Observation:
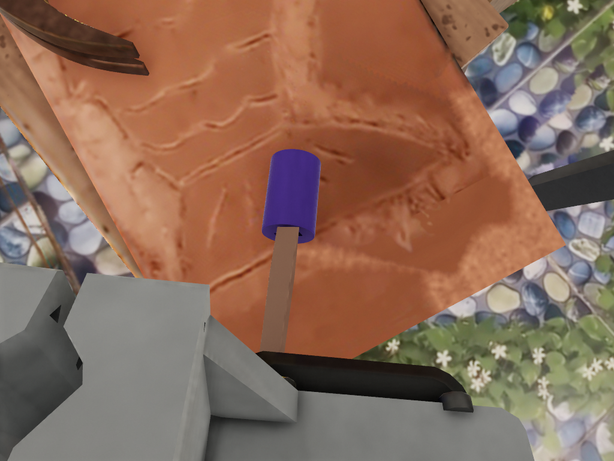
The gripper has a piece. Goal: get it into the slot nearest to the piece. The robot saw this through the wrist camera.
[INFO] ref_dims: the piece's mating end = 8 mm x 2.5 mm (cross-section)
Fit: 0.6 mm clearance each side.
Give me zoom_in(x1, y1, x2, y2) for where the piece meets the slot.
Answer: zoom_in(210, 210, 370, 370)
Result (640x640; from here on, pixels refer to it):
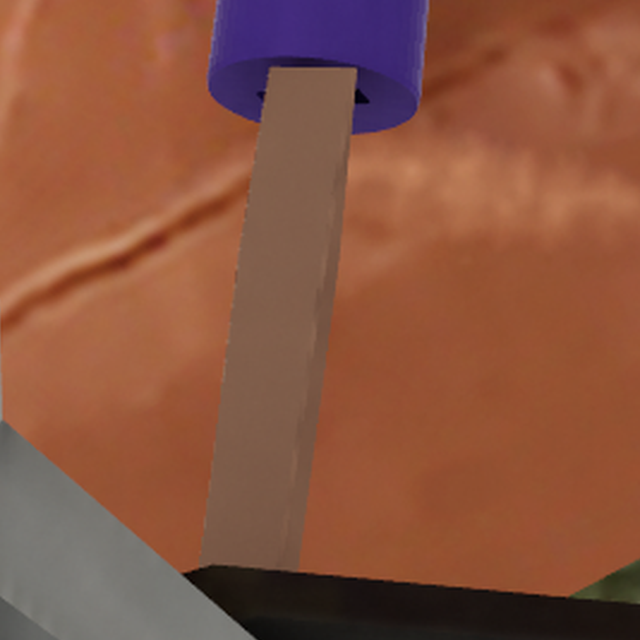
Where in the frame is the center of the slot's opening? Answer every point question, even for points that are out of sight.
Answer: (312, 97)
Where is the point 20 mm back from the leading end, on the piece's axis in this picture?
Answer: (280, 320)
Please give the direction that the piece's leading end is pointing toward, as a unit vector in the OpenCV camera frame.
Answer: [0.12, -0.97, 0.20]
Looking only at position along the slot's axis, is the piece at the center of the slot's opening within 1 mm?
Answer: yes
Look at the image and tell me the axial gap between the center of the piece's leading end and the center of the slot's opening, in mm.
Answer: 0.7
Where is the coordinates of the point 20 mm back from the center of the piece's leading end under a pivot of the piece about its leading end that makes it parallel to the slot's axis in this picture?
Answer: (285, 314)
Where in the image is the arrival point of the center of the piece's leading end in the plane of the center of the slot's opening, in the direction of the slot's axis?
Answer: (313, 60)
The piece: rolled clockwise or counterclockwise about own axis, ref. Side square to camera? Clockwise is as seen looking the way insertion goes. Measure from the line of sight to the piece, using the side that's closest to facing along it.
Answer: counterclockwise
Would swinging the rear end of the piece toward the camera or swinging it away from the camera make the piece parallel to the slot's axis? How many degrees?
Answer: 10.2° toward
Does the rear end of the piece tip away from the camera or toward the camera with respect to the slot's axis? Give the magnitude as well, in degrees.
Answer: 10.2° away
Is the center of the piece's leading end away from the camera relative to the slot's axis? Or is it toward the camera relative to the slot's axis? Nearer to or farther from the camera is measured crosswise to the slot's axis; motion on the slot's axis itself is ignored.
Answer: toward
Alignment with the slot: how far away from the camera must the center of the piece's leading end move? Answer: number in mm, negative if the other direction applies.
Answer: 8.3
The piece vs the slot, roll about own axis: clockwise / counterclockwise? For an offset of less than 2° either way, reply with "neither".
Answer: counterclockwise
